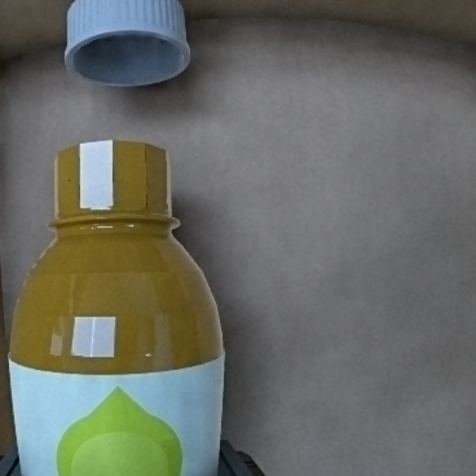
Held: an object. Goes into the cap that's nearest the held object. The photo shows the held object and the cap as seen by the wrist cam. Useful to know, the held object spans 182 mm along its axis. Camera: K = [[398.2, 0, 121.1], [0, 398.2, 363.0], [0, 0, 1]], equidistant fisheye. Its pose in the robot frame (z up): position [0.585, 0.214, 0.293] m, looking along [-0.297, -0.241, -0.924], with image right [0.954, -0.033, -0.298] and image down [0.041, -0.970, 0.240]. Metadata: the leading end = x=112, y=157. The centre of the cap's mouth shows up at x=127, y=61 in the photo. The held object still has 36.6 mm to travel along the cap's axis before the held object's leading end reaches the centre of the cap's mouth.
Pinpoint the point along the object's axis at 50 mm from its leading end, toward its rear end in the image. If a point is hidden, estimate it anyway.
x=115, y=317
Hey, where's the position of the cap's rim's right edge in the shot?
x=183, y=62
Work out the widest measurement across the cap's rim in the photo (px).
112 px
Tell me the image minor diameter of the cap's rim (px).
50 px
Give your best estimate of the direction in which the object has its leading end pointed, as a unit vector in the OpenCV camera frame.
[-0.02, -0.97, -0.23]
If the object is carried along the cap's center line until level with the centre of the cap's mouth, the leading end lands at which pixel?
x=108, y=57
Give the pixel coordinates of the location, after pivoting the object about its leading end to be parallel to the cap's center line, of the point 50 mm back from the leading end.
x=117, y=316
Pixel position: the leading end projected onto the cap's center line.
x=131, y=159
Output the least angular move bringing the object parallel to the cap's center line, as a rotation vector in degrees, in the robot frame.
[1, 0, 0]
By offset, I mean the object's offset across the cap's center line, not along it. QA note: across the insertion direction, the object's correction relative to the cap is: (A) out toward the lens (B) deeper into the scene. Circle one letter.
B
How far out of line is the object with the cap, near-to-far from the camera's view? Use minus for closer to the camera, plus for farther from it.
-3.3 mm
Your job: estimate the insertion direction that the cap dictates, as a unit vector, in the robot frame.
[0.00, 1.00, 0.00]
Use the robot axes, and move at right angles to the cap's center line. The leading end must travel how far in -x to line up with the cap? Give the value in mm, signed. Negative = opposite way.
-4.9
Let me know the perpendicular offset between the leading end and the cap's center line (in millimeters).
7.0 mm
